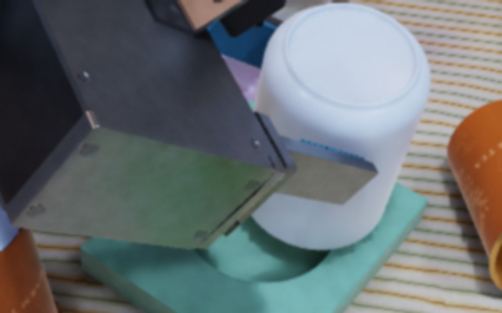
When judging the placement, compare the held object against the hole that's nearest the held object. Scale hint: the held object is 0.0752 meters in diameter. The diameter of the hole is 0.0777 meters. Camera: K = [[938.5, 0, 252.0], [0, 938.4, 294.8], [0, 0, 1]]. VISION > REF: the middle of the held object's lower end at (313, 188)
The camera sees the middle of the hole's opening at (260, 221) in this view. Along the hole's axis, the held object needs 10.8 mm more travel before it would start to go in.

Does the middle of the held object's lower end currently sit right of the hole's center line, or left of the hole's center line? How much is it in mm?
23.5 mm right
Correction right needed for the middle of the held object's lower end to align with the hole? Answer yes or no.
no
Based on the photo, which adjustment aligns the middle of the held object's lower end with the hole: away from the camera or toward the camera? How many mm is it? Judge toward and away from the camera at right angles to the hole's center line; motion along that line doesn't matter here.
19.3 mm toward
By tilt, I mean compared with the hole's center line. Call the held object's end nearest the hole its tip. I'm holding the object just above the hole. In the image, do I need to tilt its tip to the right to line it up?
Yes
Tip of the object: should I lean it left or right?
Right.
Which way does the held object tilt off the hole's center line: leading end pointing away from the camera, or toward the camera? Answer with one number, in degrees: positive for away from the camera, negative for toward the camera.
7
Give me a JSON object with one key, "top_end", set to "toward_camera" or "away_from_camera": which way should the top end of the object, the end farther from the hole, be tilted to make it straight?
{"top_end": "away_from_camera"}
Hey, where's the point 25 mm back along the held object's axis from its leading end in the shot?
(322, 158)
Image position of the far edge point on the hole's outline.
(271, 167)
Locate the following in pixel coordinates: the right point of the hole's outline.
(335, 235)
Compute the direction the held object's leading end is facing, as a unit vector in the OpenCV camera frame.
[-0.11, 0.49, 0.87]
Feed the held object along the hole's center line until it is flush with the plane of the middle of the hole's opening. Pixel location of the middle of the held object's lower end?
(310, 202)
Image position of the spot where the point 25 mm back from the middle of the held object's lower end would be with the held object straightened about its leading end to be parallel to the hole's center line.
(320, 153)
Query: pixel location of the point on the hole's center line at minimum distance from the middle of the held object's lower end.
(262, 207)
